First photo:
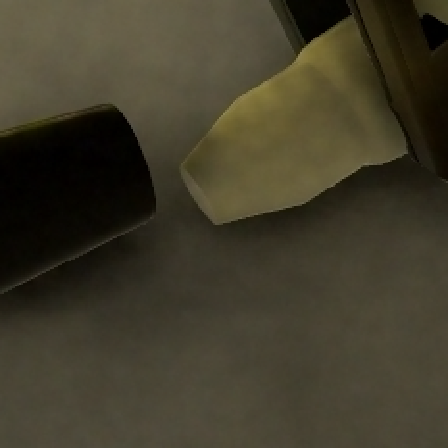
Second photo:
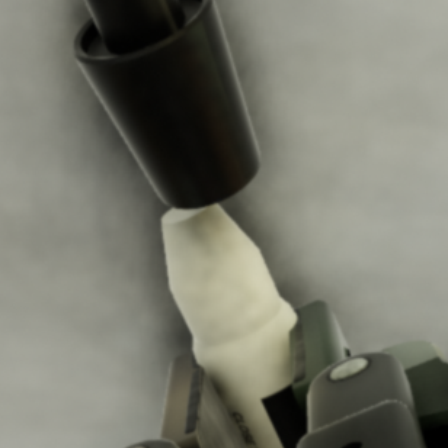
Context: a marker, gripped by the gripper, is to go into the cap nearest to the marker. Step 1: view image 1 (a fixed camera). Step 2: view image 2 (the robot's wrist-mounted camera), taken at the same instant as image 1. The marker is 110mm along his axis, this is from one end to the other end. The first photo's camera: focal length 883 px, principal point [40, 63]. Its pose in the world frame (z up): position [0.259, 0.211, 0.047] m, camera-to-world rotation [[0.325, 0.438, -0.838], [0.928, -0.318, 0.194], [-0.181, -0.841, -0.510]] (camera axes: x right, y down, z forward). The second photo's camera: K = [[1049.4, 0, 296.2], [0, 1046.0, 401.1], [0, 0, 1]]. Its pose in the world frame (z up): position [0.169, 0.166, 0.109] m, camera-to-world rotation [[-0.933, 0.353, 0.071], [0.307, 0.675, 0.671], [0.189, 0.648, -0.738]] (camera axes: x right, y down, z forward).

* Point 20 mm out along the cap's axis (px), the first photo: [273, 107]
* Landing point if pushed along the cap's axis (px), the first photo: [149, 214]
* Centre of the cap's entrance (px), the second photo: [208, 173]
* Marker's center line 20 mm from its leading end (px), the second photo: [240, 325]
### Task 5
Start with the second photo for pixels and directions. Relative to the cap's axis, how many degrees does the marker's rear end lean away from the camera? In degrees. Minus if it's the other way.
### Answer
-13
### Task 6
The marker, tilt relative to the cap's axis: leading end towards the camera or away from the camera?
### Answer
Away
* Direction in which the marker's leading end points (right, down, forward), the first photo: [-0.86, 0.51, -0.09]
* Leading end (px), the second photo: [186, 209]
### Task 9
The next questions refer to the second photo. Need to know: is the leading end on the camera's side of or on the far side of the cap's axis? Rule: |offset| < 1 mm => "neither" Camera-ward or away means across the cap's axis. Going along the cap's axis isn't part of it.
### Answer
Far side
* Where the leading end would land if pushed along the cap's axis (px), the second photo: [169, 173]
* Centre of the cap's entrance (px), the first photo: [125, 161]
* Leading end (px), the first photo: [198, 195]
